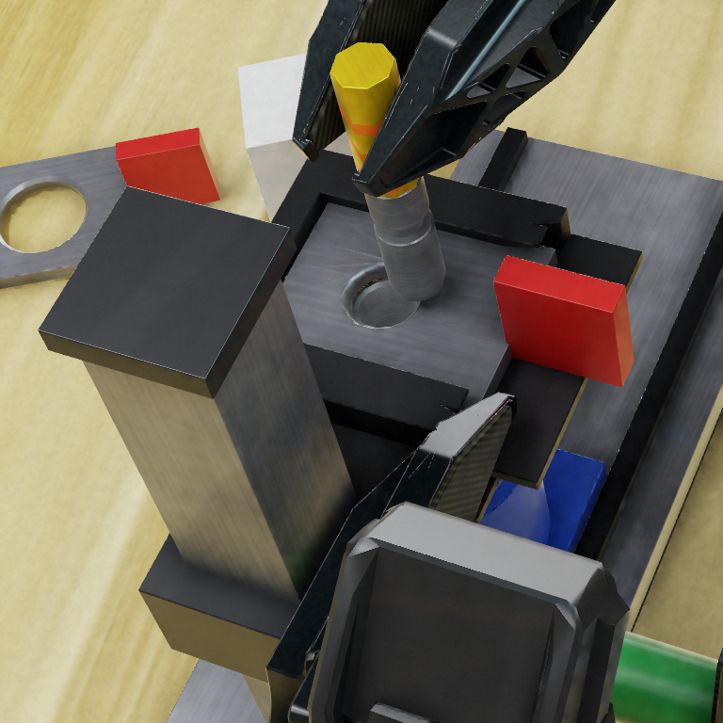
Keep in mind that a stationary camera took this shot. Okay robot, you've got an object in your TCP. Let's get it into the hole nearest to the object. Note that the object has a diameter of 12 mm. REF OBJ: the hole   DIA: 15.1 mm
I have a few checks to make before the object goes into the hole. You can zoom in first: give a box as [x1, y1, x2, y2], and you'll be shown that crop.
[280, 160, 510, 390]
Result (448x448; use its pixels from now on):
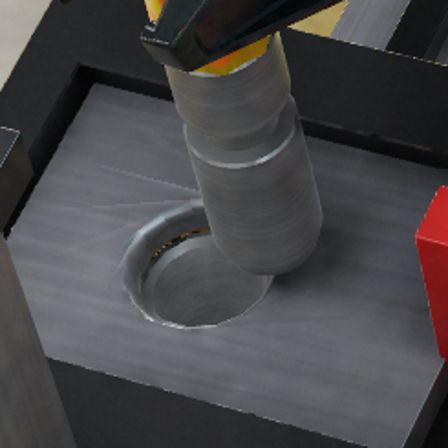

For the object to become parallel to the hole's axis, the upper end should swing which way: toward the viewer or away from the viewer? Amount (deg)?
0.7° toward

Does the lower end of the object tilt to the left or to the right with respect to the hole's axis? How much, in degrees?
0.2° right

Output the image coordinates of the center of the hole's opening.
(202, 262)

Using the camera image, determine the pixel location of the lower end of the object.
(271, 239)

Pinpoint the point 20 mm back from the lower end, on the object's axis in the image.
(240, 122)

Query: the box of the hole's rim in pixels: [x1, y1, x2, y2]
[128, 202, 276, 323]

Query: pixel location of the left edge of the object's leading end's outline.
(221, 252)

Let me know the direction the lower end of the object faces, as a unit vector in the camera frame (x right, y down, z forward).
[0.18, 0.57, 0.80]

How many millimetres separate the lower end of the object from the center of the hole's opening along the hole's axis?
1.7 mm

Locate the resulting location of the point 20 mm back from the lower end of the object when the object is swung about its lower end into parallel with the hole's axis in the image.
(241, 123)

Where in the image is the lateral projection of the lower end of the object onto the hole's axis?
(200, 253)

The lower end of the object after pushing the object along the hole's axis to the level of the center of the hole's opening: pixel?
(273, 248)
